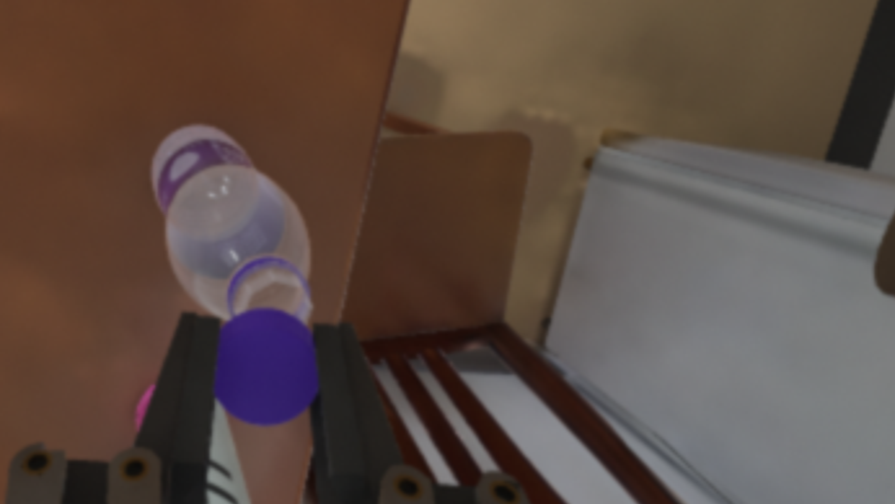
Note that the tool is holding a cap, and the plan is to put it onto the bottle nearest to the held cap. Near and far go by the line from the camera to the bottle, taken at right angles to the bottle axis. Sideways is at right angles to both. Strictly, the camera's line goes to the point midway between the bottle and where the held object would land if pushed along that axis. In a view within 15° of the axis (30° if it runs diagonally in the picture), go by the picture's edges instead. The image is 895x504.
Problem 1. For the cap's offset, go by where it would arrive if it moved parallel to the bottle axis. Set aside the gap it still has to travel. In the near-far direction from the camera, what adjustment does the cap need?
Move it farther from the camera.
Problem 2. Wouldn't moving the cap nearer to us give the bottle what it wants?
No
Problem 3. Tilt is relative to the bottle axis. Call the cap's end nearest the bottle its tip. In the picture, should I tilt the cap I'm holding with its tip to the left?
Yes
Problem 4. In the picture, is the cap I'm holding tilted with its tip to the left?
No
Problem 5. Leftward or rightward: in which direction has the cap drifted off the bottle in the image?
Leftward
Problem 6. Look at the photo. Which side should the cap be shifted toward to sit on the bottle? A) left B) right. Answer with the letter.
B
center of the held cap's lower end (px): [264, 356]
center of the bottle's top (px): [276, 313]
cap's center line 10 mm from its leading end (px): [265, 375]
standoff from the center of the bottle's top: 3.0 cm
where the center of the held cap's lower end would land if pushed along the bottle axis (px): [244, 311]
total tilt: 13°
